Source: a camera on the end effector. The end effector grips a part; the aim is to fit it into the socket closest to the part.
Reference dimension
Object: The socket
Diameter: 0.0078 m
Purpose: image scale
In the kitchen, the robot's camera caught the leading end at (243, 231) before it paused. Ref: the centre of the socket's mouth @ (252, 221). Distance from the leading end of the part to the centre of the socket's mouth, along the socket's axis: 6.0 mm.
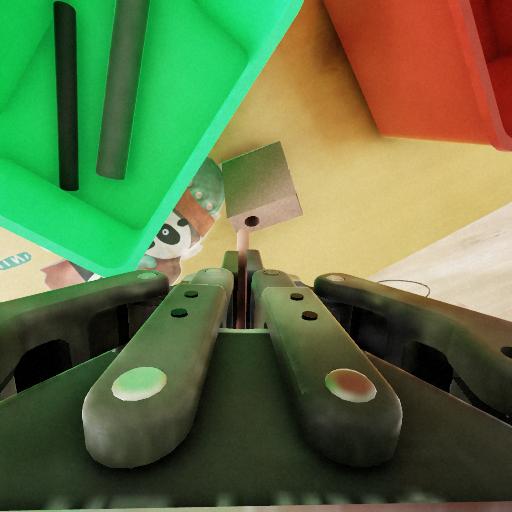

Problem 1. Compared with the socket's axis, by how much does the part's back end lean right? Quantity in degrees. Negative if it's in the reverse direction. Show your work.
Leading end at (243, 231)
30 mm back along its center line: (241, 281)
If it were straight, that would be at (250, 282)
The difference has a component of 8.6 px left
At about 2.29 px/mm, that's 8.6 / 2.29 = 3.8 mm
Its back end leans asin(3.8 / 30) = 7° that way, so its leading end points right
So: -7
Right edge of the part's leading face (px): (249, 231)
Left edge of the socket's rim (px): (244, 222)
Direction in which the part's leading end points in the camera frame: [0.00, -0.78, 0.62]
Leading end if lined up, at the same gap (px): (253, 230)
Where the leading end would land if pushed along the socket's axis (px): (242, 222)
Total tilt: 8 deg
